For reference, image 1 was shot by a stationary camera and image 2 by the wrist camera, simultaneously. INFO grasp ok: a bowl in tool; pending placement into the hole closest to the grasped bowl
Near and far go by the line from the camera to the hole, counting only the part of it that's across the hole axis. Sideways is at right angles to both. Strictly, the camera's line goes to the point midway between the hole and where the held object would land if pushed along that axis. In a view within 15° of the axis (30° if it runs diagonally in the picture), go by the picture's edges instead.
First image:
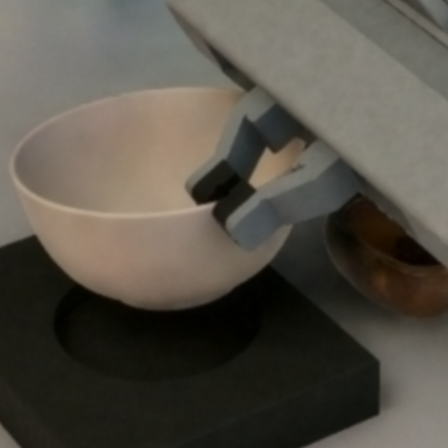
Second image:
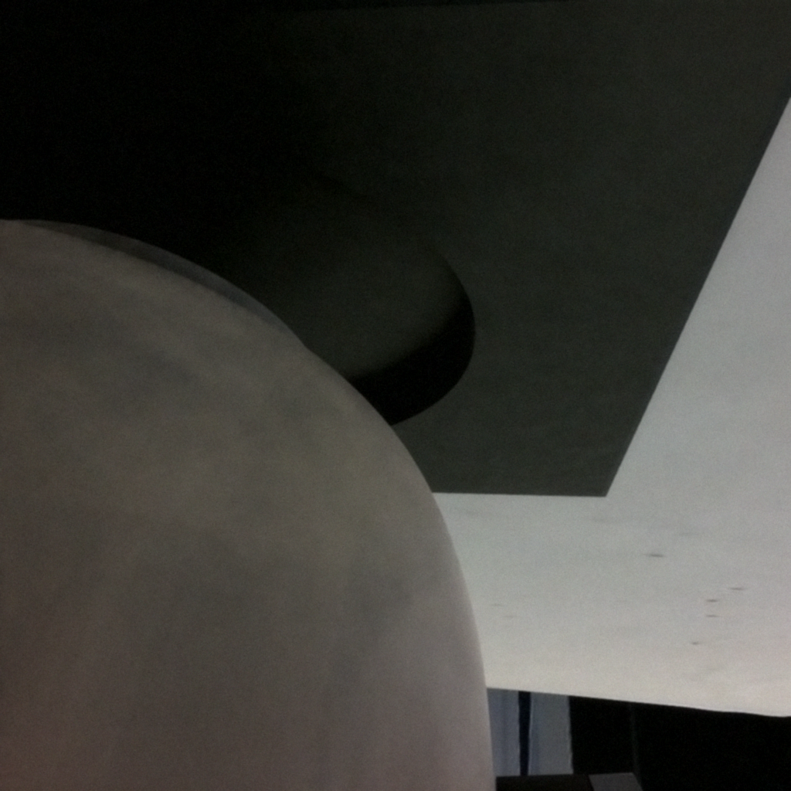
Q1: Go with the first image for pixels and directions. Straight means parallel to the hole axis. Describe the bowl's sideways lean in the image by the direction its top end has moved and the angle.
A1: Left, 3°
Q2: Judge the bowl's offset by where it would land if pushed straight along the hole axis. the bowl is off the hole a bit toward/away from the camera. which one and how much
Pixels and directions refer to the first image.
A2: away, 10.8 mm
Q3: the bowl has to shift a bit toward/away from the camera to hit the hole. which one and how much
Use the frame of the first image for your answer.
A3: toward, 10.8 mm
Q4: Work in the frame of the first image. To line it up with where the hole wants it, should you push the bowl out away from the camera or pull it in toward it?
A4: Pull in
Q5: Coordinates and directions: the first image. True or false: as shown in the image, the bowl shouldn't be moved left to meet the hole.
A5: False
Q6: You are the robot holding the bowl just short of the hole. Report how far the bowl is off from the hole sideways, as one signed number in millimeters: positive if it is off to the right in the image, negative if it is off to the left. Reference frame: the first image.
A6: +7.9 mm
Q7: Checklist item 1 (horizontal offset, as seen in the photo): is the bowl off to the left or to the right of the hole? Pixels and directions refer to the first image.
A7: Right
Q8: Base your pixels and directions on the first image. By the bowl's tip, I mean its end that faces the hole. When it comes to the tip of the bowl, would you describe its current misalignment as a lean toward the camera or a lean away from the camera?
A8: Toward
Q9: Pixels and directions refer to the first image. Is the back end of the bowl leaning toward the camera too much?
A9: No
